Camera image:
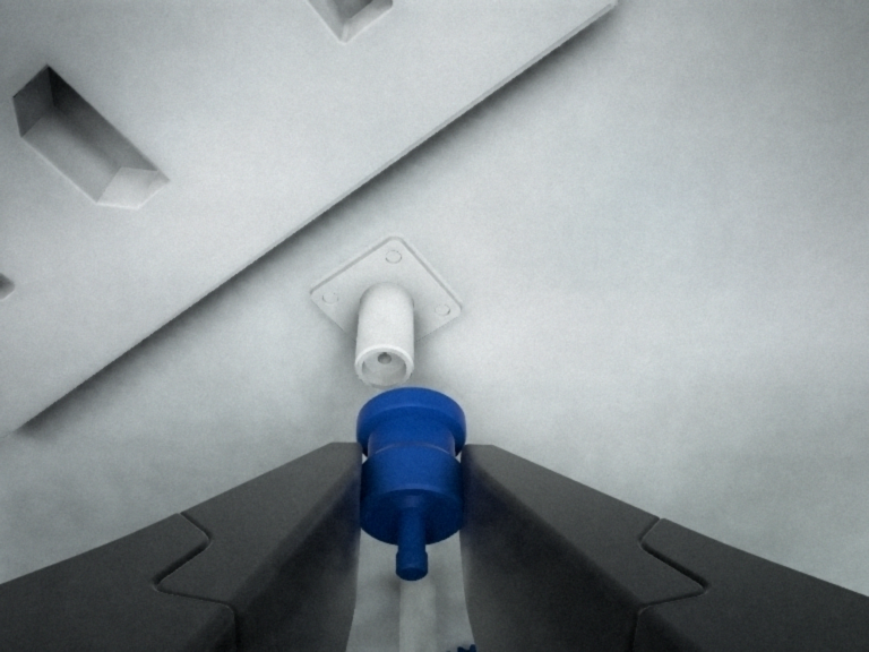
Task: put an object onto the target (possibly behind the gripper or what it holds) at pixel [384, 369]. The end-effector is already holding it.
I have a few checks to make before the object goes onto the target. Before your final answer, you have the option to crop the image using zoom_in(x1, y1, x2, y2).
zoom_in(260, 240, 620, 600)
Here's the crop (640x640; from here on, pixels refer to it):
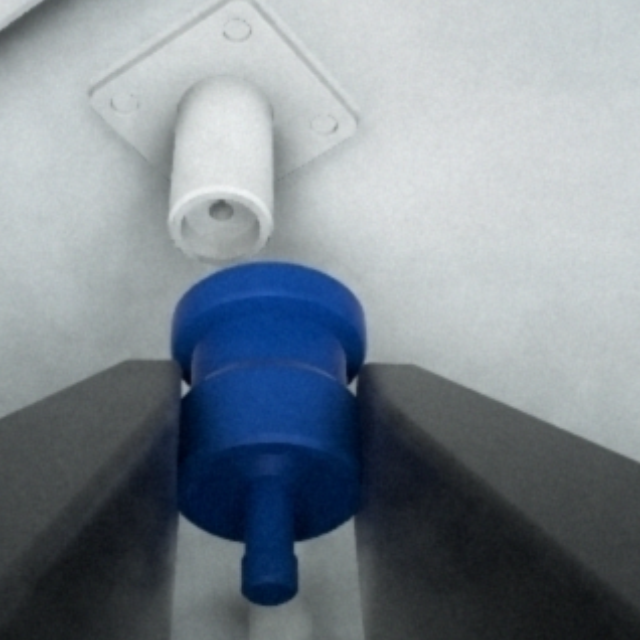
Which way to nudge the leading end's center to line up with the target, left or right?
left
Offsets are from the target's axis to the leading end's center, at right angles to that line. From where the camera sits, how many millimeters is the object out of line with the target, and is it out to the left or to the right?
3.8 mm, to the right
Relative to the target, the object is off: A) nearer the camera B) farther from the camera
B
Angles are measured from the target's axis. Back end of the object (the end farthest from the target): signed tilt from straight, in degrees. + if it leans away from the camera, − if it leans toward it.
6°
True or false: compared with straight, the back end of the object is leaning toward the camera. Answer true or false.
false
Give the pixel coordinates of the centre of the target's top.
(220, 229)
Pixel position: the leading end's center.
(268, 321)
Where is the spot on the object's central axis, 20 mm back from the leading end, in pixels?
(269, 564)
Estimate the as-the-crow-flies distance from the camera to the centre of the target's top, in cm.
10.6 cm
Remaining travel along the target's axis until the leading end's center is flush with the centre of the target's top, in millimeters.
7.7 mm
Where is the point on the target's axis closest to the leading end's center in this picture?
(217, 298)
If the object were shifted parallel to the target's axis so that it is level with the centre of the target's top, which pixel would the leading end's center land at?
(268, 252)
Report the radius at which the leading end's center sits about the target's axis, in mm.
4.5 mm
